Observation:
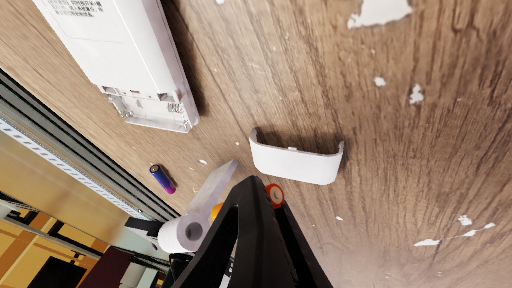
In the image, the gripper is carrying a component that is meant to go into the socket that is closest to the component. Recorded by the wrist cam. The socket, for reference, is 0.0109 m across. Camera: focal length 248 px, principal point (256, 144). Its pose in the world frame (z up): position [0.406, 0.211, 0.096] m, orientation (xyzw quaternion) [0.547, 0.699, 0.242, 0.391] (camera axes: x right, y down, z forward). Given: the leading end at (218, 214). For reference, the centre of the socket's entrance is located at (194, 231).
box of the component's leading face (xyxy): [210, 204, 226, 224]
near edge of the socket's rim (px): (185, 233)
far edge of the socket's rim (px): (202, 229)
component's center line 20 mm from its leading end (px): (241, 206)
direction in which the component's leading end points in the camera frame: [-0.65, 0.37, 0.66]
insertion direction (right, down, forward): [-0.58, 0.35, 0.74]
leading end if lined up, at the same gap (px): (218, 226)
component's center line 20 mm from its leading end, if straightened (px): (238, 208)
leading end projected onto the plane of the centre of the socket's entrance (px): (194, 221)

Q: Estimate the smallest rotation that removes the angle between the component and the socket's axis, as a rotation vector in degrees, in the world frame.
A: [3, 4, 4]

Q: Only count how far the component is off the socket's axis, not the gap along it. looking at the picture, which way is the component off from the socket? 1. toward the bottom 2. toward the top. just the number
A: 2

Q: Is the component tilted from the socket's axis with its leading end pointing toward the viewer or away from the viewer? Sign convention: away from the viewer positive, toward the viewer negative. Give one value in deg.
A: -6

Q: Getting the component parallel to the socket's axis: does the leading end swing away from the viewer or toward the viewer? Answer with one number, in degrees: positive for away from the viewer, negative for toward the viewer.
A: 6

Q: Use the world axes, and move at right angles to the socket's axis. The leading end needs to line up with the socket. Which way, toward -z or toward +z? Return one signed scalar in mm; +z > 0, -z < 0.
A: 5.5
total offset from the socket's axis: 6.1 mm
